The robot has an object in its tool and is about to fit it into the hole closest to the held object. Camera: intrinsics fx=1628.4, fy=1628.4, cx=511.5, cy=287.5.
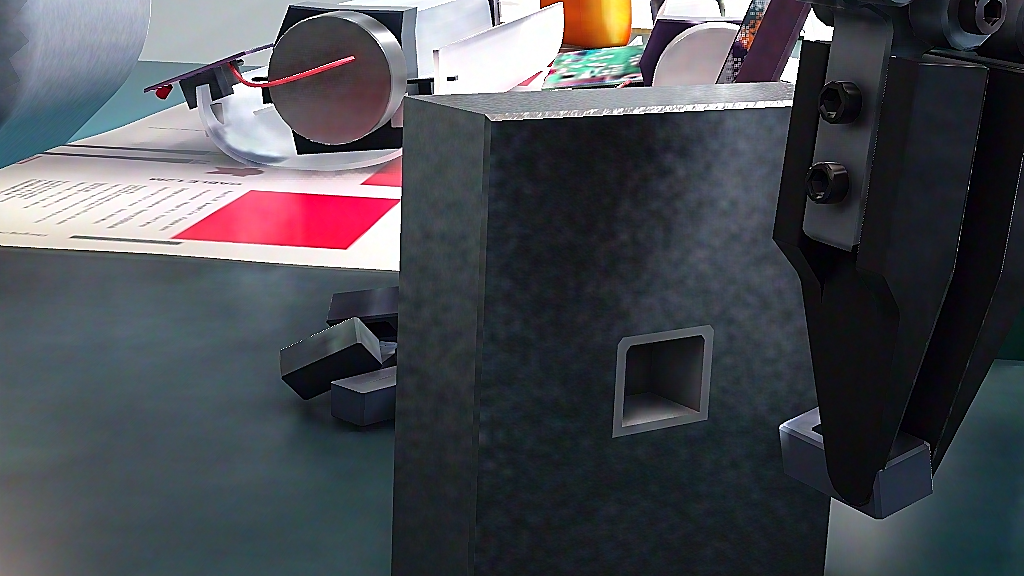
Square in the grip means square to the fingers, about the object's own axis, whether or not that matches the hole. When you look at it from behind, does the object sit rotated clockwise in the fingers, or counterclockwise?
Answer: counterclockwise

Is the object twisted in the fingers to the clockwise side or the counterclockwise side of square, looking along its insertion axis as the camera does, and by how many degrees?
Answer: the counterclockwise side, 17 degrees

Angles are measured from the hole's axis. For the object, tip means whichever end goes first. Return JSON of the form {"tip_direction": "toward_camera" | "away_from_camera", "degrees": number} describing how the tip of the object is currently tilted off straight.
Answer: {"tip_direction": "away_from_camera", "degrees": 2}

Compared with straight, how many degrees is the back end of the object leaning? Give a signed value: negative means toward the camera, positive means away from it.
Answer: -2°

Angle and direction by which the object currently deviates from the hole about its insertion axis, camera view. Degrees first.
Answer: 14° counterclockwise

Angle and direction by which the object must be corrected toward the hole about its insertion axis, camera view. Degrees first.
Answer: 14° clockwise

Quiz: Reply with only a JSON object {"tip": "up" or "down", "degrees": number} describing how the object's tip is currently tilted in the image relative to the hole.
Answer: {"tip": "up", "degrees": 3}

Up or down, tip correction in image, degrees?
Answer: Down 3°

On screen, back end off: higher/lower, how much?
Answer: Lower, 3°

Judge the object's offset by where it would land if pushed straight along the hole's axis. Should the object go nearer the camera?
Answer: Yes

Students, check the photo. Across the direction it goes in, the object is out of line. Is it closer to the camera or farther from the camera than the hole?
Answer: Farther

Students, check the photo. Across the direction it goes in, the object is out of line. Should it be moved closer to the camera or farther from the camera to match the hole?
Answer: Closer
